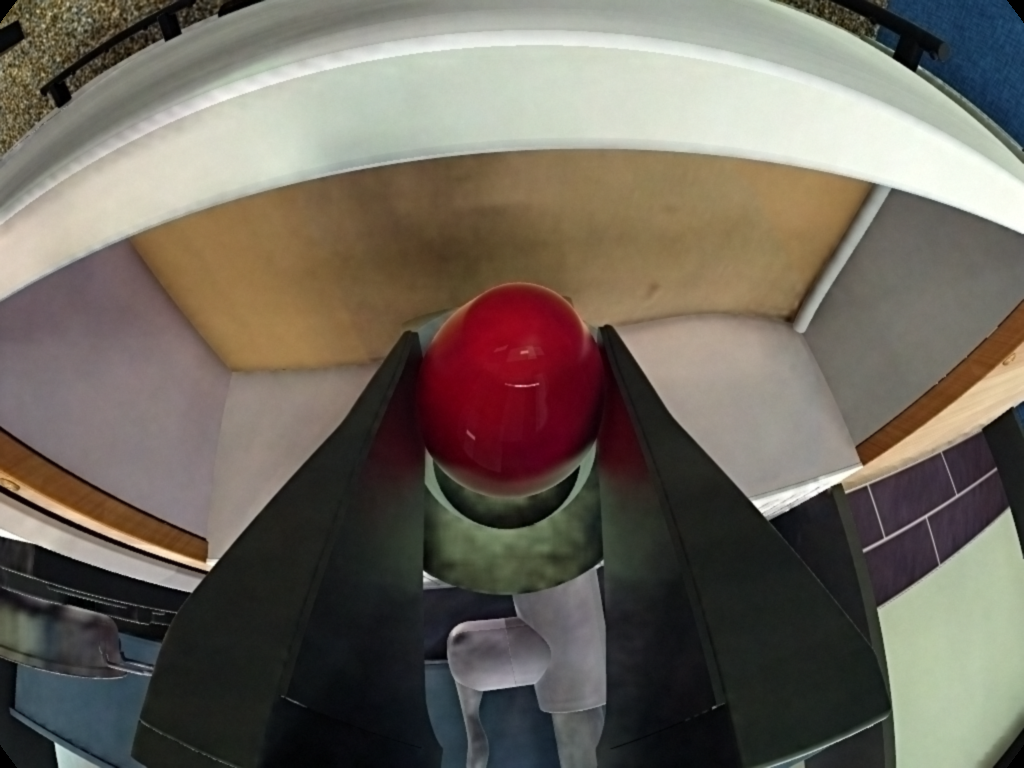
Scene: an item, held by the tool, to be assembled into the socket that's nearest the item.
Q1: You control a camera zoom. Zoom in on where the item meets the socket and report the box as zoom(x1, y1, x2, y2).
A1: zoom(260, 240, 640, 620)
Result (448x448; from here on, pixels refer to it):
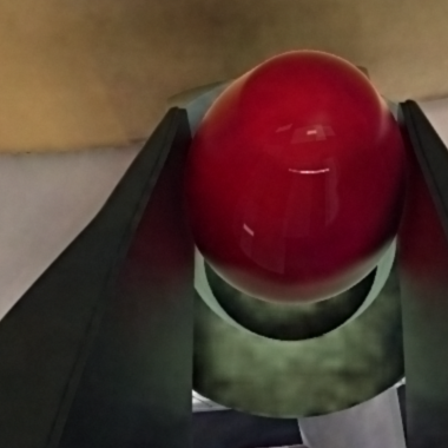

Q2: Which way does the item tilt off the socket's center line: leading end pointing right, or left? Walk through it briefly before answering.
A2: Leading end at x=291, y=204
30 mm back along its center line: x=305, y=134
If it were straight, that would be at x=287, y=148
The difference has a component of 18.0 px right
At about 7.07 px/mm, that's 18.0 / 7.07 = 2.5 mm
Its rear end leans asin(2.5 / 30) = 5° that way, so its leading end points left
Answer: left

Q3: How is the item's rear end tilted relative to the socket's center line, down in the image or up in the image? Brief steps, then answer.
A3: Leading end at x=291, y=204
30 mm back along its center line: x=305, y=134
If it were straight, that would be at x=287, y=148
The difference has a component of 14.5 px up in the image
At about 6.53 px/mm, that's 14.5 / 6.53 = 2.2 mm
Its rear end leans asin(2.2 / 30) = 4° that way, so its leading end points down in the image
Answer: up

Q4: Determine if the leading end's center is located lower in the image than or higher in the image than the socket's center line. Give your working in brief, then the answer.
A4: Leading end at x=291, y=204, socket at x=288, y=231
Gap along the axis ≈ 4.9 mm
Pushed straight in, it lands at x=291, y=211
Its miss has a component of 20.2 px up in the image
Scale that way ≈ 4.75 px/mm
Offset = 20.2 / 4.75 = 4.3 mm
Answer: higher

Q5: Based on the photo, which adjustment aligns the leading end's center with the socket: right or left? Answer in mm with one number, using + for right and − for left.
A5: -0.6

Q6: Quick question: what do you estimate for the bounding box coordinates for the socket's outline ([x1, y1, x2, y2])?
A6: [181, 132, 396, 340]

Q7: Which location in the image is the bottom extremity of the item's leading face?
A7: x=291, y=305

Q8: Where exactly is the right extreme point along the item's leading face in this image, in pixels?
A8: x=390, y=207

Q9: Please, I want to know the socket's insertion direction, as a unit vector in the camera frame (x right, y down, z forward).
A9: [0.01, 0.33, 0.94]
